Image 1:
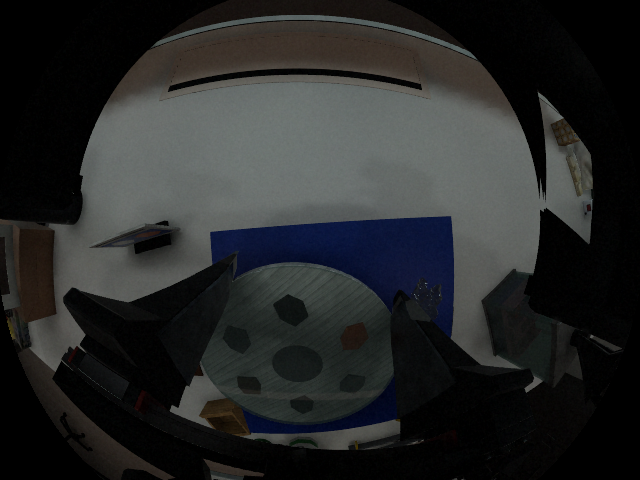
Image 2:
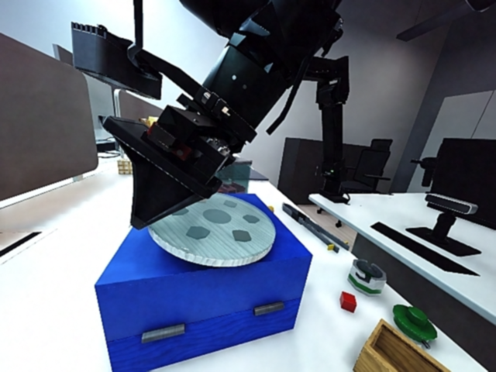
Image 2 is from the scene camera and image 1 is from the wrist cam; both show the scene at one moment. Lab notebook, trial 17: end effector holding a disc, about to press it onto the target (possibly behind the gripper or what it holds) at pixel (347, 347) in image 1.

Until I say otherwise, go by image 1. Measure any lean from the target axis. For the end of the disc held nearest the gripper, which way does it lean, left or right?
left
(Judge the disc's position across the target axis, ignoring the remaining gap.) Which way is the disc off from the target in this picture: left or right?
left
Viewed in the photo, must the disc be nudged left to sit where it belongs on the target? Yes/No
No
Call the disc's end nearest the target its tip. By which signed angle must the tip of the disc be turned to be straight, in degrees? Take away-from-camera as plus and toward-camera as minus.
+8.9°
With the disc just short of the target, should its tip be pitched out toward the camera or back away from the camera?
Back away from the camera
